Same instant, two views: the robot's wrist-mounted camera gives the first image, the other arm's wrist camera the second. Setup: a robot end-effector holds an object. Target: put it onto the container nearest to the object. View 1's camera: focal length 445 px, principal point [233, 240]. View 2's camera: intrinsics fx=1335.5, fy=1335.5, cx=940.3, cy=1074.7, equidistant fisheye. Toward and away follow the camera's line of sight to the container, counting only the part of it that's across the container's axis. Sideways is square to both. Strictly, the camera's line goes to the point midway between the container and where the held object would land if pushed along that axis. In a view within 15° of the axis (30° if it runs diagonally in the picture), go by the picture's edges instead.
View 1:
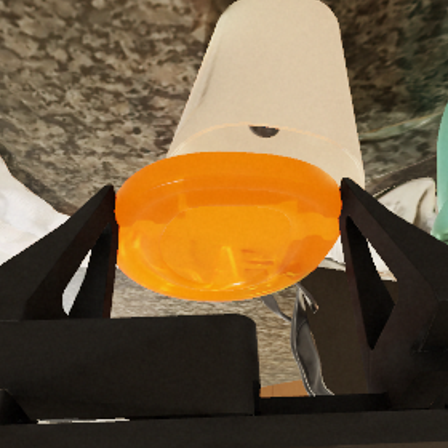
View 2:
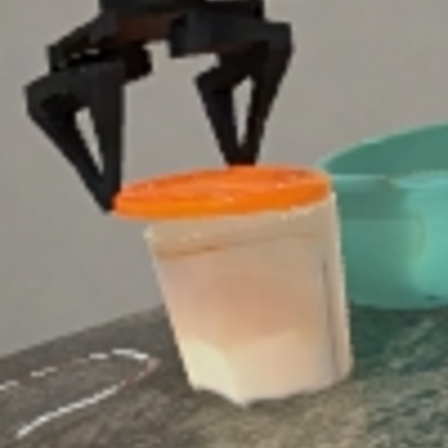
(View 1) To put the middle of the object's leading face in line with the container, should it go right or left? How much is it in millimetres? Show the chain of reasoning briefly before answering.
Leading end at [220, 237], container at [250, 216]
Gap along the axis ≈ 10.6 mm
Pushed straight on, it lands at [222, 218]
Its miss has a component of 26.9 px left
Scale that way ≈ 2.1 px/mm
Offset = 26.9 / 2.1 = 12.8 mm
Answer: right, 12.8 mm
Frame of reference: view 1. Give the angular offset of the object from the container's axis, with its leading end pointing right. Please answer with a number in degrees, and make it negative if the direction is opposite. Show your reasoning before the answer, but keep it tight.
Leading end at [220, 237]
10 mm back along its center line: [221, 257]
If it were straight, that would be at [218, 256]
The difference has a component of 2.8 px right
At about 2.18 px/mm, that's 2.8 / 2.18 = 1.3 mm
Its tail end leans asin(1.3 / 10) = 7° that way, so its leading end points left
Answer: -7
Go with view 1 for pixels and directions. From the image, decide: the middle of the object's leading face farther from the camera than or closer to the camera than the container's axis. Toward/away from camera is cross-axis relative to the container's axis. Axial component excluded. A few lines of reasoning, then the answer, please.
View 1: leading end at [220, 237], container at [250, 216]
View 2: leading end at [220, 200], container at [238, 212]
Let g be the gap along the axis, d the offset away from view 1's camera, and s the offset to the right in view 1
s ≈ -12.8 mm
In view 1 it looks 11.0 mm out along the axis: 0.83 g + 0.55 d + 0.02 s = 11.0
In view 2 it looks 8.8 mm out along the axis: 0.99 g - 0.13 d + 0.09 s = 8.8
Solving: g = 10.6 mm, d = 4.4 mm
Answer: farther
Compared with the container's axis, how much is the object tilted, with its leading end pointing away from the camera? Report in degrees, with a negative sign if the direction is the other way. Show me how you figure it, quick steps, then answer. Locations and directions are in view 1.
Leading end at [220, 237]
10 mm back along its center line: [221, 257]
If it were straight, that would be at [218, 256]
The difference has a component of 0.8 px farther from the camera
At about 1.03 px/mm, that's 0.8 / 1.03 = 0.8 mm
Its tail end leans asin(0.8 / 10) = 5° that way, so its leading end points closer to the camera
Answer: -5
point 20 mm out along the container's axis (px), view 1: [247, 253]
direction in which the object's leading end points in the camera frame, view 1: [-0.03, -0.90, 0.44]
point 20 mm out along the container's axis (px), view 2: [233, 176]
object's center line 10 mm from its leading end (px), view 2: [220, 181]
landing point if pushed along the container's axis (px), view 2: [223, 219]
